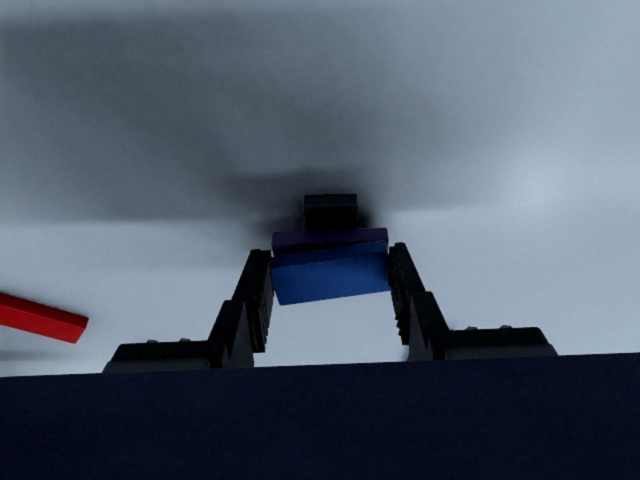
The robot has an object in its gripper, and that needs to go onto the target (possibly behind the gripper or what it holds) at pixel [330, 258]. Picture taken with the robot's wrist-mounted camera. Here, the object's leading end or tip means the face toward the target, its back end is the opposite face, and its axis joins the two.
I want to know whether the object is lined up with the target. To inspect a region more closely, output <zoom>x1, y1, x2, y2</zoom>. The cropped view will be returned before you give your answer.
<zoom>270, 160, 460, 350</zoom>
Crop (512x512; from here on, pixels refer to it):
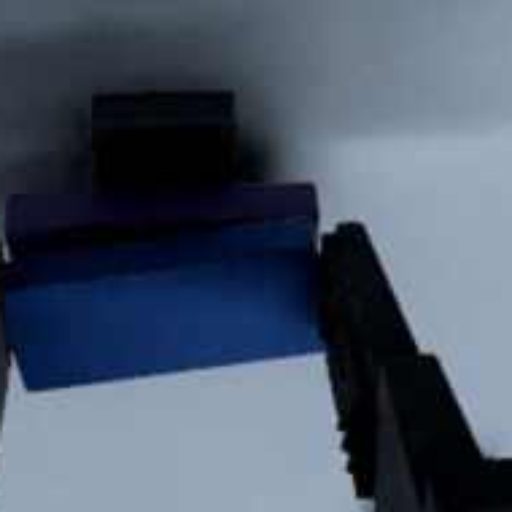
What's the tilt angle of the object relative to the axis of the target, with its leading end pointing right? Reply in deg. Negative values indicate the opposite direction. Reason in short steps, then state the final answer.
Leading end at (163, 291)
10 mm back along its center line: (165, 340)
If it were straight, that would be at (164, 351)
The difference has a component of 0.4 px right
At about 7.53 px/mm, that's 0.4 / 7.53 = 0.1 mm
Its back end leans asin(0.1 / 10) = 1° that way, so its leading end points left
=> -1
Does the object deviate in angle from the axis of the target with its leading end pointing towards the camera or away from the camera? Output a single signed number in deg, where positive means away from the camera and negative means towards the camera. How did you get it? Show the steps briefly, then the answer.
If it were straight, the object would be seen about 54° from end-on
It's seen about 41° from end-on
Its back end leans 54 - 41 = 13° towards the camera, so its leading end points away from the camera
=> +13
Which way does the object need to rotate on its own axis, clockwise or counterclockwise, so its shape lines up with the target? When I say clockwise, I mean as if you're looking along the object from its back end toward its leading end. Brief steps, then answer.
Across its leading end, its midline runs from (12, 312) to (318, 268)
Matched to the target, that would run from (8, 297) to (319, 284)
So it's rolled about 8° counterclockwise
=> Clockwise
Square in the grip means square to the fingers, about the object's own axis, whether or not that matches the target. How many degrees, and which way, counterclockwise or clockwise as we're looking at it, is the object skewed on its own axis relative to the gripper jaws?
7 degrees counterclockwise
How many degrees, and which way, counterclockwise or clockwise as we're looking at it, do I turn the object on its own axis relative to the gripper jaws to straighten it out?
7 degrees clockwise
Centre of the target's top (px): (163, 266)
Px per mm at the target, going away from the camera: 4.3
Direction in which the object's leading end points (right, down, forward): [0.00, -0.61, 0.79]
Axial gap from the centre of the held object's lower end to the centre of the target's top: 4.2 mm
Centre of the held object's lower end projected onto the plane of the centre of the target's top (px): (163, 266)
